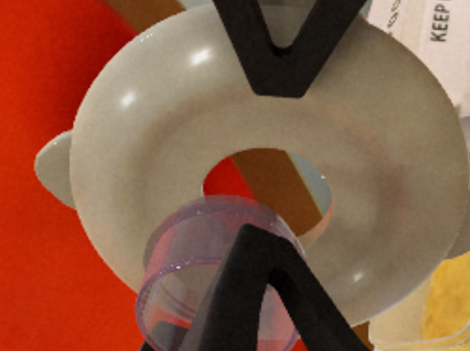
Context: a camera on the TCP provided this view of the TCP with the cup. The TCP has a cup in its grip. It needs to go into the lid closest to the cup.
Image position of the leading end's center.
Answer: (227, 251)

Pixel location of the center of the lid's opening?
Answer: (264, 216)

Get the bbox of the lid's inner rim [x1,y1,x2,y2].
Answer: [129, 89, 403, 313]

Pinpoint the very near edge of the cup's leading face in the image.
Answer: (234, 194)

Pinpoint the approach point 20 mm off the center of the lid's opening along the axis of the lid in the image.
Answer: (260, 256)

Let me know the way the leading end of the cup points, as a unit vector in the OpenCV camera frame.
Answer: [0.06, -0.53, 0.85]

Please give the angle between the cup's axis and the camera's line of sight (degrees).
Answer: 40°

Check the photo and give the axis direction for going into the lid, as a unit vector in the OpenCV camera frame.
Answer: [0.07, -0.54, 0.84]

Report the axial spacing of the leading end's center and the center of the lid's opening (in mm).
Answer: 24.5 mm

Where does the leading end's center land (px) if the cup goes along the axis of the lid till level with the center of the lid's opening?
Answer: (235, 202)

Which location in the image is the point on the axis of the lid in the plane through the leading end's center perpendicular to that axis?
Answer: (259, 266)

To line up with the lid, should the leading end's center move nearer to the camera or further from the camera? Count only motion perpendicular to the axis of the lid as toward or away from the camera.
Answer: Further

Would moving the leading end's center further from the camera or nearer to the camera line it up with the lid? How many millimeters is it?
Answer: Further, 4.1 mm
